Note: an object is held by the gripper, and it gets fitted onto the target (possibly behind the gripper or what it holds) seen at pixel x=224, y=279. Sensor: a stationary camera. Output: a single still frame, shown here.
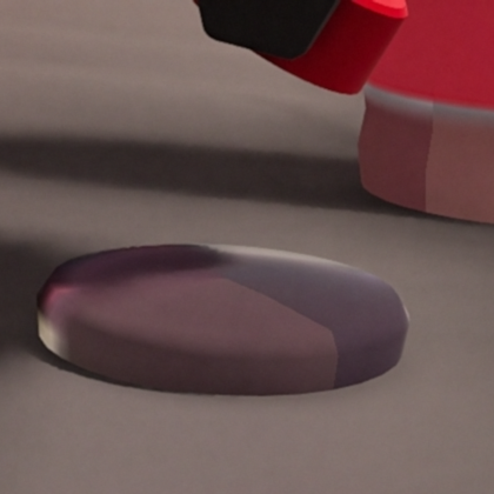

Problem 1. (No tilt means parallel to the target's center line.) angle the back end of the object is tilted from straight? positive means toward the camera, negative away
+8°

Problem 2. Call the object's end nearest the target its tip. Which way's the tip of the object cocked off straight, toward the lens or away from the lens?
Away

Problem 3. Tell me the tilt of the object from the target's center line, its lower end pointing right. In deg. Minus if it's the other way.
-26

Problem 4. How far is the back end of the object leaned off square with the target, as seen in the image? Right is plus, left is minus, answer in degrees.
26°

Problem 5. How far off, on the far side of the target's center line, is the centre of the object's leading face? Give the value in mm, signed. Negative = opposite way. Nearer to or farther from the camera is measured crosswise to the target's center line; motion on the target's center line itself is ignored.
+14.8

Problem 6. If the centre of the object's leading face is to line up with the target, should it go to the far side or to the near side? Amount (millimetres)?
near side, 14.8 mm

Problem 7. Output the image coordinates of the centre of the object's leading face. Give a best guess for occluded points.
(275, 37)

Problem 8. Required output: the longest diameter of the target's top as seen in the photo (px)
347 px

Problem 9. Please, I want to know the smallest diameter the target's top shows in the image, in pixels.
87 px

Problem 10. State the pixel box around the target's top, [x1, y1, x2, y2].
[50, 238, 396, 327]

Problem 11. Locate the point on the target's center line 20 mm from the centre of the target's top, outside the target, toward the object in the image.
(232, 142)

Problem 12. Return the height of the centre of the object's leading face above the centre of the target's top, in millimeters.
33.4 mm

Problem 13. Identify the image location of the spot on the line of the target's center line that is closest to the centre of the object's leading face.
(238, 47)

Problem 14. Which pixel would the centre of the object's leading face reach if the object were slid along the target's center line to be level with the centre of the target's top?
(260, 257)
